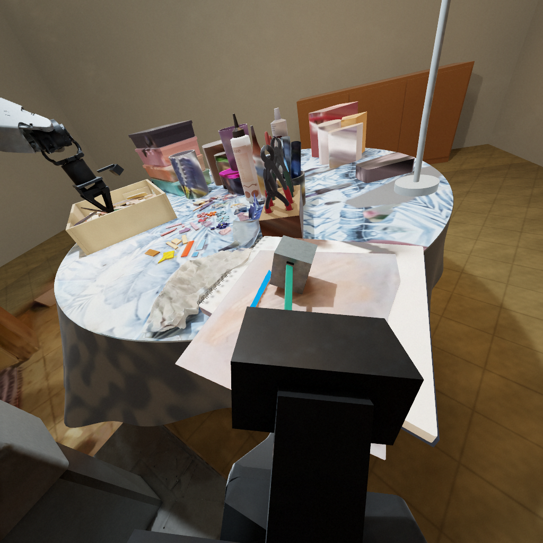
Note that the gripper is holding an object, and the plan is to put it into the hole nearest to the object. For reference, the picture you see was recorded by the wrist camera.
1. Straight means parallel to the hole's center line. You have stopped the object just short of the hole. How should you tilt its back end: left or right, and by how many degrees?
Left, 14°

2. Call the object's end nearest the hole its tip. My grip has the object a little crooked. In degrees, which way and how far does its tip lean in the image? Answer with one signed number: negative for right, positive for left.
14°

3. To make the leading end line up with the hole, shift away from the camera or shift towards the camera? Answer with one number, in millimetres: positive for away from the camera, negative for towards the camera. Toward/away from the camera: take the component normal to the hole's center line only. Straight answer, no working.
-1.8

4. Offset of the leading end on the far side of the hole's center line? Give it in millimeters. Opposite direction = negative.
1.8

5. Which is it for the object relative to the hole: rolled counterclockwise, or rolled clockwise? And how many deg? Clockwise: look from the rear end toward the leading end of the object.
Unclear from this view: somewhere between 39 degrees clockwise and 7 degrees counterclockwise. A closer look or another angle would help.

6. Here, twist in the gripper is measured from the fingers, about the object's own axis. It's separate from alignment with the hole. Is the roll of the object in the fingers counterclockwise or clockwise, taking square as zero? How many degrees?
Unclear from this view: probably between 53 degrees clockwise and 7 degrees clockwise. I'd look again from closer, or from another side.

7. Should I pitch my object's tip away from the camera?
No.
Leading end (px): [289, 266]
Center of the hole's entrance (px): [290, 263]
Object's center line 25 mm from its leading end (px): [288, 279]
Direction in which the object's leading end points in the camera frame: [0.08, -0.66, 0.75]
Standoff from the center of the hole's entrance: 3.8 mm
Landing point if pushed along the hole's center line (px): [290, 264]
